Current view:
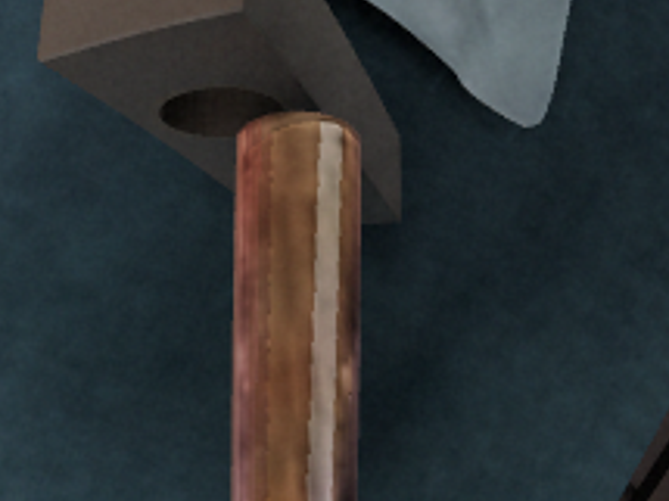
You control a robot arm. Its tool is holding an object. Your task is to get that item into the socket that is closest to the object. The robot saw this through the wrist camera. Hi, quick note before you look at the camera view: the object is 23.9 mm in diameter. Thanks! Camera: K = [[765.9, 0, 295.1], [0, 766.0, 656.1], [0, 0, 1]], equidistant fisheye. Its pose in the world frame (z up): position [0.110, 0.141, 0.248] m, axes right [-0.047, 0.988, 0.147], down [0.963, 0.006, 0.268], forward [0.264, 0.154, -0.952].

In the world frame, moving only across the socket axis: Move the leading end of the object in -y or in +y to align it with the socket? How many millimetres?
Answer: -y, 14.3 mm
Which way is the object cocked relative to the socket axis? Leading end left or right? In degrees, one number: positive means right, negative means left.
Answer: 0.3
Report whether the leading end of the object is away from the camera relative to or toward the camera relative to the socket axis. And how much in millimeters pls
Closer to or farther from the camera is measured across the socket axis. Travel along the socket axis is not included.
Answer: toward, 9.5 mm
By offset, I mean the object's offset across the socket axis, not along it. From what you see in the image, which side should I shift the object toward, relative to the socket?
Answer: The left
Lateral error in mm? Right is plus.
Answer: 15.3 mm
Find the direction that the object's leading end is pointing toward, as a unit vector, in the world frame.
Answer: [-1.00, -0.04, 0.00]
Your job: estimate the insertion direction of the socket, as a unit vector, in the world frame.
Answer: [-1.00, -0.04, 0.00]
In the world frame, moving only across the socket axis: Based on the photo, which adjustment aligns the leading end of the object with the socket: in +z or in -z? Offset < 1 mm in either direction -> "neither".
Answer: -z
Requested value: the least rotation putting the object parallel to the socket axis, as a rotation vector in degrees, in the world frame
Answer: [0, 0, 0]
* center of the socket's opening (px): [222, 113]
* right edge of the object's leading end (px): [359, 134]
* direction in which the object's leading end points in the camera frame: [0.01, -0.96, -0.27]
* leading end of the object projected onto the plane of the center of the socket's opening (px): [298, 95]
